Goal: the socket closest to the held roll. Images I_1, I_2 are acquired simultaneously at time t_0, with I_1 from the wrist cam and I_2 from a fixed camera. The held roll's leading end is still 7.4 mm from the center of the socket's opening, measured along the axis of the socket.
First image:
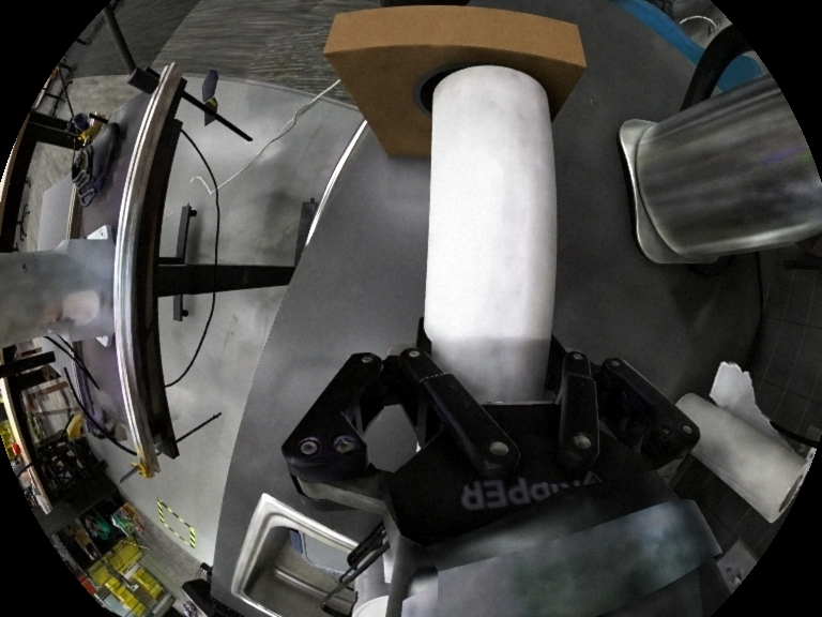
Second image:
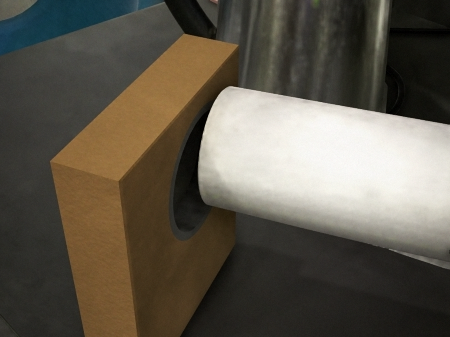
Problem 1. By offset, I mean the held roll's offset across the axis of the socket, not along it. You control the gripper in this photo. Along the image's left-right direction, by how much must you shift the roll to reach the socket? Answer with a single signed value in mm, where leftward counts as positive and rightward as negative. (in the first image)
+8 mm
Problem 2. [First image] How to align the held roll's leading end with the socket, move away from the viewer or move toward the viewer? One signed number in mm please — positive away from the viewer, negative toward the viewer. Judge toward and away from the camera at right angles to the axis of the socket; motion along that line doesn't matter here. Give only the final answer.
14
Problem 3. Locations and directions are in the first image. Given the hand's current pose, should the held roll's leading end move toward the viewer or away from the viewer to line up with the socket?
Away
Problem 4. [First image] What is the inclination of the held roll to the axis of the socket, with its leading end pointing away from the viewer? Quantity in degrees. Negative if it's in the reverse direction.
1
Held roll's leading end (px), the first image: (490, 100)
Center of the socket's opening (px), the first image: (475, 101)
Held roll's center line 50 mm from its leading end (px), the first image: (492, 178)
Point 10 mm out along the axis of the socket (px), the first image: (475, 114)
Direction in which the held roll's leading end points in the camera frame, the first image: [0.04, -0.99, -0.09]
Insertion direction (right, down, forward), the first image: [0.10, -0.99, -0.13]
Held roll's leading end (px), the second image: (219, 145)
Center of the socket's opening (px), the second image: (201, 170)
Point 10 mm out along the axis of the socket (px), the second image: (218, 175)
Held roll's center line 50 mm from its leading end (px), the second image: (310, 163)
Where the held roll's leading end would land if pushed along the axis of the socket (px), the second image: (207, 142)
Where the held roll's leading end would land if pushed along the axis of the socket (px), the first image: (490, 90)
